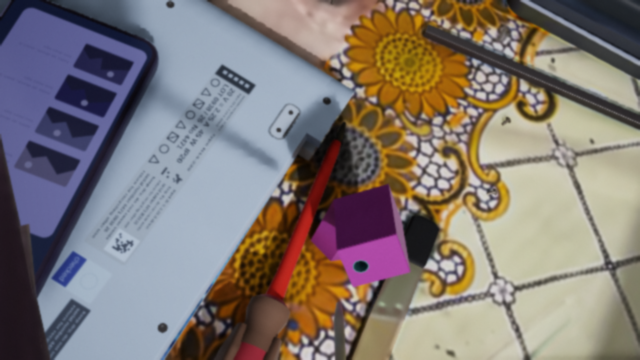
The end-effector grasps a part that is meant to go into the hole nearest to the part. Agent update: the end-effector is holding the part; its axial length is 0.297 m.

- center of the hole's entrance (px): (360, 266)
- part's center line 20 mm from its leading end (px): (339, 334)
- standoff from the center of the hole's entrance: 20 mm
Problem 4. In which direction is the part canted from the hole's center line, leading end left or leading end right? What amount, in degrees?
right, 0.5 degrees
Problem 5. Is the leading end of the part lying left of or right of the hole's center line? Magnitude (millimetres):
left, 10 mm
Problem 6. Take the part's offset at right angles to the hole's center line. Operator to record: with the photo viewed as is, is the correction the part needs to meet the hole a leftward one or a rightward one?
Rightward
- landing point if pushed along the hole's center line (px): (336, 267)
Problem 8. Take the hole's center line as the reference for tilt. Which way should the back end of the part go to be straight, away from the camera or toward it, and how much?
Away from the camera, 10.0 degrees.
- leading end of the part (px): (338, 302)
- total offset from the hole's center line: 10 mm
